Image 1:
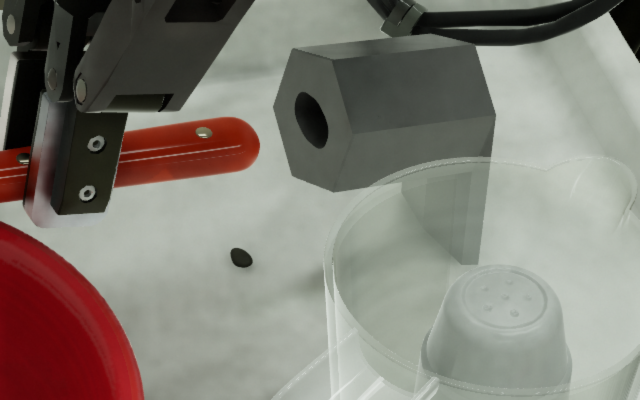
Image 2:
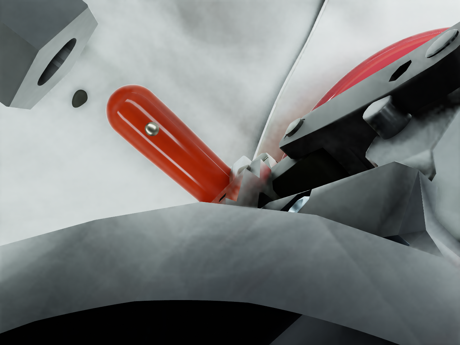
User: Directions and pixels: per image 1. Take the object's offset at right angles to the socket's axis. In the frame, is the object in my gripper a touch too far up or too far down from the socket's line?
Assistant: down

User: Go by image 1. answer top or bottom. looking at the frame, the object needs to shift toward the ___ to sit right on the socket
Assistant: top

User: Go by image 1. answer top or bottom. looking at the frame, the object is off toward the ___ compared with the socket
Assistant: bottom

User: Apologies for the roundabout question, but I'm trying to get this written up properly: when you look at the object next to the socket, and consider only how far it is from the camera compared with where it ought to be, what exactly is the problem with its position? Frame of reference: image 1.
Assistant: It's too close to the camera

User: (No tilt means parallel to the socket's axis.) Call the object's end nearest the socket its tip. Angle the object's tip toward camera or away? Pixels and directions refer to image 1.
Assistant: away
